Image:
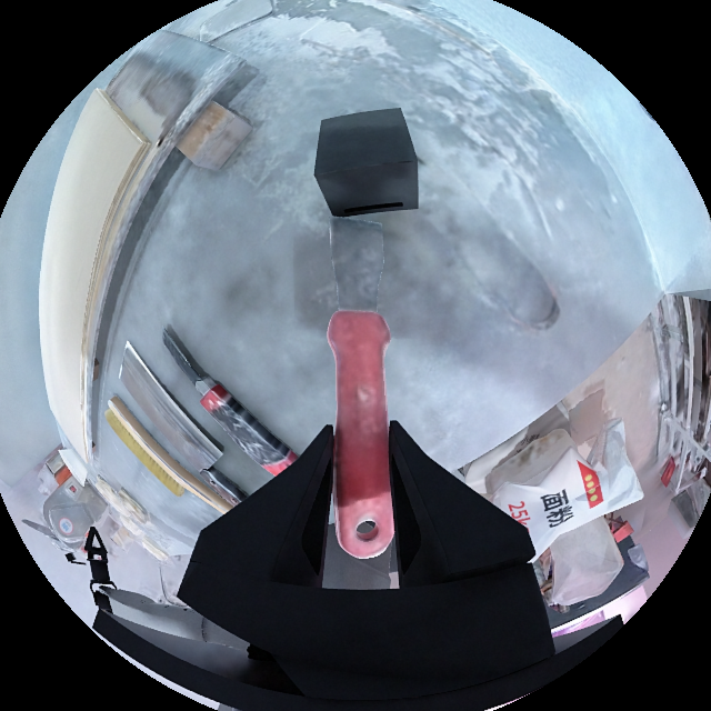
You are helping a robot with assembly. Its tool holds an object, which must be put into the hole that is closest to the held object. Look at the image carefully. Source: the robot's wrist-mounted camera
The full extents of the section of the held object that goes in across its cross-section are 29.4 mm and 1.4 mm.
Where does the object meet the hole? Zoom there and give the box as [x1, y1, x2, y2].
[230, 170, 510, 450]
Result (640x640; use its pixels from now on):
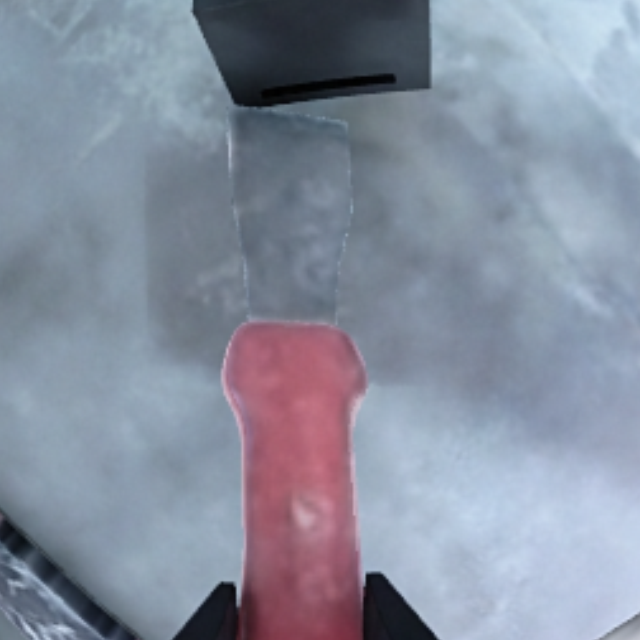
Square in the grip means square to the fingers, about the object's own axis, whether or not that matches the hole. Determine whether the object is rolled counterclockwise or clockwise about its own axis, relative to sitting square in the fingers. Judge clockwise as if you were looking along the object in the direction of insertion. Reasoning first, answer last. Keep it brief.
Across its leading end, its midline runs from (227,105) to (345,120)
Square in the fingers, that would run from (227,115) to (348,111)
So it's rolled about 16° clockwise
Answer: Clockwise
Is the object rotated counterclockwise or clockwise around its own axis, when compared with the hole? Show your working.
Across its leading end, its midline runs from (227,105) to (345,120)
Matched to the hole, that would run from (229,121) to (348,104)
So it's rolled about 26° clockwise
Answer: Clockwise
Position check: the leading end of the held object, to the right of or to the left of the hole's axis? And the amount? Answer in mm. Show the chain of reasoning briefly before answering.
Leading end at (288,112), hole at (327,84)
Gap along the axis ≈ 3.1 mm
Pushed straight in, it lands at (287,103)
Its miss has a component of 40.5 px left
Scale that way ≈ 4.28 px/mm
Offset = 40.5 / 4.28 = 9.5 mm
Answer: 9.5 mm left
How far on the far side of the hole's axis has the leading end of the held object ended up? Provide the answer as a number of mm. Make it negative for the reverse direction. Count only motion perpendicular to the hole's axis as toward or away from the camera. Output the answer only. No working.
6.0
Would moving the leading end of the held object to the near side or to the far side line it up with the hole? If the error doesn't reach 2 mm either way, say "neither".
Near side
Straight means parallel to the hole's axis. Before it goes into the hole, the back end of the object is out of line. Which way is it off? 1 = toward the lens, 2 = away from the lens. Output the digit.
2
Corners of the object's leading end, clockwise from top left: (228,103), (346,119), (344,122), (227,107)
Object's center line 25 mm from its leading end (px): (291,200)
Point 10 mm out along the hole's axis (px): (329,116)
